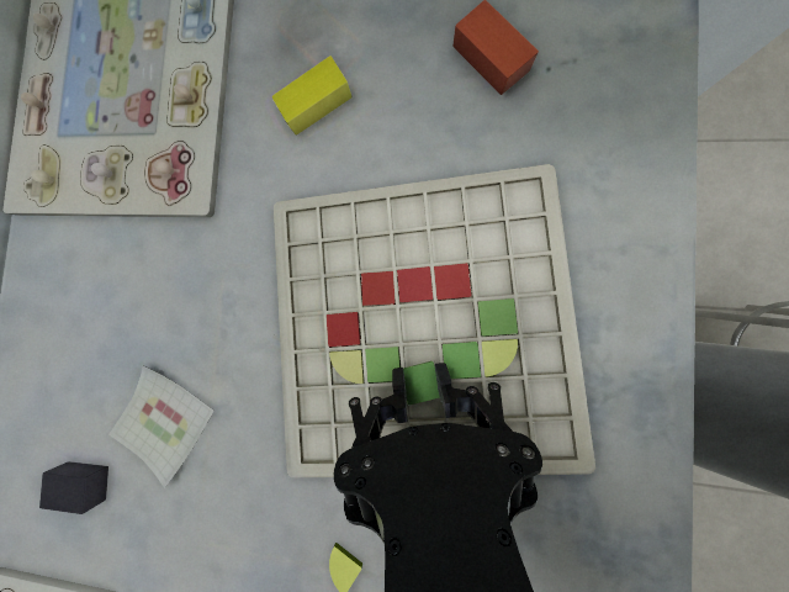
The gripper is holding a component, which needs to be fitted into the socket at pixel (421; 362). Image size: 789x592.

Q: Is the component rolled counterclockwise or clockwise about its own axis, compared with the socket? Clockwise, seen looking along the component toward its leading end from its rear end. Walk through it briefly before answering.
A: Across its leading end, its midline runs from (403, 386) to (437, 377)
Matched to the socket, that would run from (403, 383) to (437, 380)
So it's rolled about 10° counterclockwise
Answer: Counterclockwise

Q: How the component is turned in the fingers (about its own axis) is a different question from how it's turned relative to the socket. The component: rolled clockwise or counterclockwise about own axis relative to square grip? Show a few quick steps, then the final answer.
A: Across its leading end, its midline runs from (403, 386) to (437, 377)
Square in the fingers, that would run from (403, 383) to (437, 380)
So it's rolled about 8° counterclockwise
Answer: Counterclockwise

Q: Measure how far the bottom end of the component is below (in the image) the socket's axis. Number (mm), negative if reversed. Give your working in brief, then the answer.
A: Leading end at (420, 382), socket at (421, 362)
Gap along the axis ≈ 3.2 mm
Pushed straight in, it lands at (420, 380)
Its miss has a component of 17.8 px toward the bottom of the picture
Scale that way ≈ 1.35 px/mm
Offset = 17.8 / 1.35 = 13.2 mm
Answer: 13.2

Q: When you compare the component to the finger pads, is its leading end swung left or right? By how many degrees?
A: Hard to tell from this view: somewhere between 15 degrees left and 42 degrees right. A closer look or another angle would help.

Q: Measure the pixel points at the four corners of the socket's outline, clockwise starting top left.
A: (402, 346), (438, 343), (441, 380), (405, 381)

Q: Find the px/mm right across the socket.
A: 1.3

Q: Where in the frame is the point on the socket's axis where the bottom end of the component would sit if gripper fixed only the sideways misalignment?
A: (421, 363)
